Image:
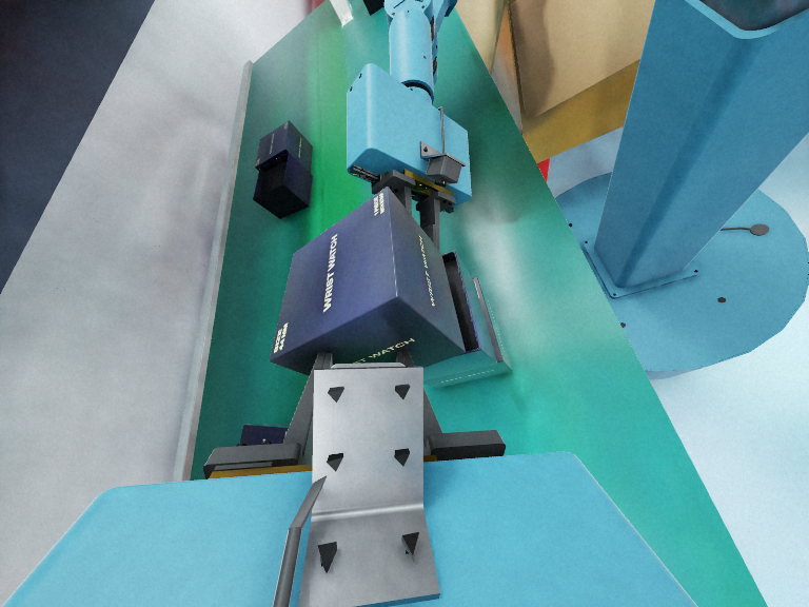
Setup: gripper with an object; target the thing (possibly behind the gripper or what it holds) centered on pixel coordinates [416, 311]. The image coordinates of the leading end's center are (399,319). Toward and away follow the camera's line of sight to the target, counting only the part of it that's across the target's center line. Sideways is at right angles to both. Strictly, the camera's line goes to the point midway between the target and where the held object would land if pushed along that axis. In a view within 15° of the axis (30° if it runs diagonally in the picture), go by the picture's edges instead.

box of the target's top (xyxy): [367, 248, 482, 376]
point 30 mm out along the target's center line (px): (400,299)
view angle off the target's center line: 30.2 degrees
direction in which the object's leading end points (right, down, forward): [0.56, 0.46, 0.68]
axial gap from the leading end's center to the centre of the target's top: 15 mm
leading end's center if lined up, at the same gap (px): (408,306)
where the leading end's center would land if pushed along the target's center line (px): (408,324)

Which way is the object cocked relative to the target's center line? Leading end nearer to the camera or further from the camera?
nearer

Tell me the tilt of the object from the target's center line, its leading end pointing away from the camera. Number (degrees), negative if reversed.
-13.5

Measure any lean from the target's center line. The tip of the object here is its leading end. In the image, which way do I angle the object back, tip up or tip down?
Tip up

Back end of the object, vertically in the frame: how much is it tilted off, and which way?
3.1°, up

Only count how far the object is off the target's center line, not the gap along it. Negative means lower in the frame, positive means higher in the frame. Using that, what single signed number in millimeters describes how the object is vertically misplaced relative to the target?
-13 mm

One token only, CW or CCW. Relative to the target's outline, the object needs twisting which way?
CW

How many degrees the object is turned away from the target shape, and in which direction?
3.7° counterclockwise
